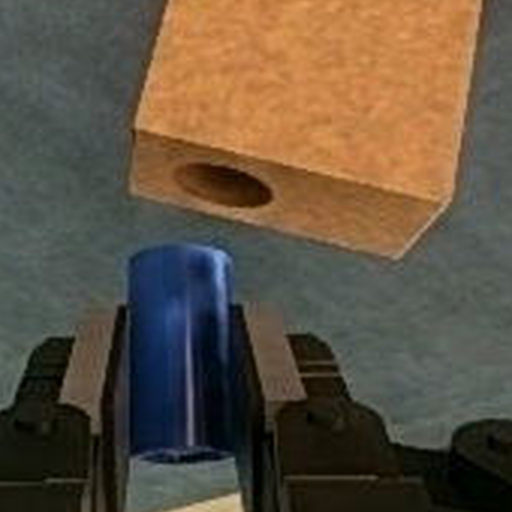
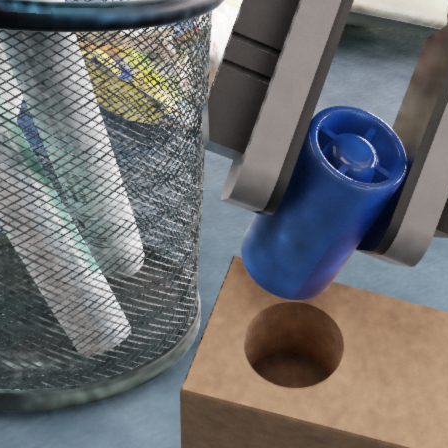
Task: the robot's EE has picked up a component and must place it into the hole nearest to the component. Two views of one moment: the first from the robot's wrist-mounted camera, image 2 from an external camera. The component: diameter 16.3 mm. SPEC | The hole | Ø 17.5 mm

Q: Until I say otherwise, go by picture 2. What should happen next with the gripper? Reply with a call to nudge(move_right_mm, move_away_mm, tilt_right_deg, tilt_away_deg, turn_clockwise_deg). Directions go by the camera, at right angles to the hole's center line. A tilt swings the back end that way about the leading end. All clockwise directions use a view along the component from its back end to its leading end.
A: nudge(3.3, -6.2, -15, 1, 0)
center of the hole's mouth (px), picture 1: (221, 186)
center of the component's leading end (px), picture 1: (178, 260)
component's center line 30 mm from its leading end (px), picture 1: (183, 456)
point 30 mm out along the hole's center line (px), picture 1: (180, 358)
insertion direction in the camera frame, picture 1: [0.24, -0.91, 0.34]
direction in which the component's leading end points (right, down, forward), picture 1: [-0.02, -0.93, 0.36]
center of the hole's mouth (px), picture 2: (294, 343)
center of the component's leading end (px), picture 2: (288, 258)
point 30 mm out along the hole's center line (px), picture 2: (312, 240)
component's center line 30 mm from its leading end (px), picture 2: (359, 147)
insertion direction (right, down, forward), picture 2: [-0.20, 0.59, 0.78]
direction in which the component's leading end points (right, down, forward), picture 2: [-0.44, 0.52, 0.73]
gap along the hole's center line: 16.2 mm
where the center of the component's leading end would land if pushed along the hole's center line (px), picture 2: (280, 311)
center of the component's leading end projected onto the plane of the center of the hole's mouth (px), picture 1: (201, 167)
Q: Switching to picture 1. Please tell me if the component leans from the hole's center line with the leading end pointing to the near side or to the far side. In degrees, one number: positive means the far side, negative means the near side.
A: 1
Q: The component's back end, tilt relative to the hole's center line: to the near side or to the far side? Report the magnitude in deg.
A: near side, 1°
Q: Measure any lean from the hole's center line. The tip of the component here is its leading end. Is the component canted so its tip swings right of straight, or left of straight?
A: Left
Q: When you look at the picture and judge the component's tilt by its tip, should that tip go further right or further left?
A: The tip should go further right.
